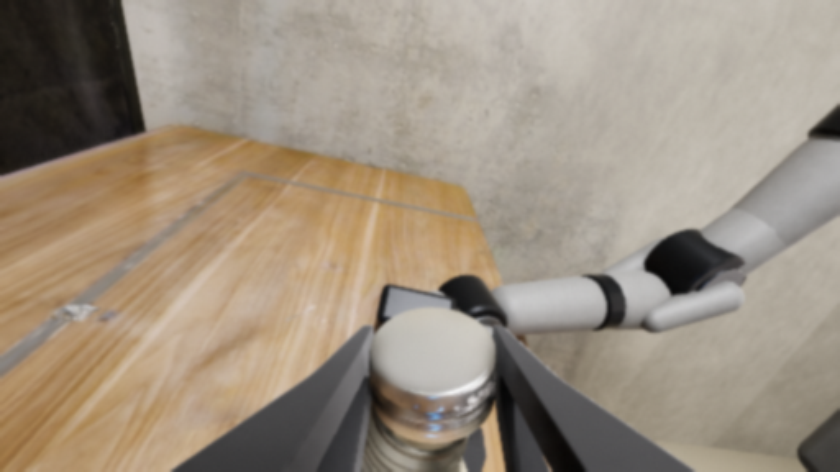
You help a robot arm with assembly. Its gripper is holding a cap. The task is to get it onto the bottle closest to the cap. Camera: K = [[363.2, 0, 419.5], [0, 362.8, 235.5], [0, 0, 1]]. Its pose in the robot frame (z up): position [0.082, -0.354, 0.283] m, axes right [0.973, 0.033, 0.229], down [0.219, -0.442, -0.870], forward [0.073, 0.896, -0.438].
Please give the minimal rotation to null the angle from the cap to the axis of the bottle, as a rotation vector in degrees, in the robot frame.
[1, 14, 0]
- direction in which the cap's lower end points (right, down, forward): [0.01, 0.90, 0.43]
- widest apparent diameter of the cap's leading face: 124 px
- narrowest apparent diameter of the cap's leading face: 100 px
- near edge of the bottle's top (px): (406,450)
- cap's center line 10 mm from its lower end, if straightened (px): (440,362)

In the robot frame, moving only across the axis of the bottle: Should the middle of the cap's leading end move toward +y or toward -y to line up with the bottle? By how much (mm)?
0 mm

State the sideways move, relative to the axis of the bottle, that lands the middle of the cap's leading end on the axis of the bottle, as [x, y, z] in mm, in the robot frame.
[-0.7, 0.5, 0.0]
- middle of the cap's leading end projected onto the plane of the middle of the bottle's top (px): (425,407)
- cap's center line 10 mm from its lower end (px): (432,361)

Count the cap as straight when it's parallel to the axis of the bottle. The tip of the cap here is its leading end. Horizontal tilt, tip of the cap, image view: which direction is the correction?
Left
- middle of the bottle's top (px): (423,405)
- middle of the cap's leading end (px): (432,385)
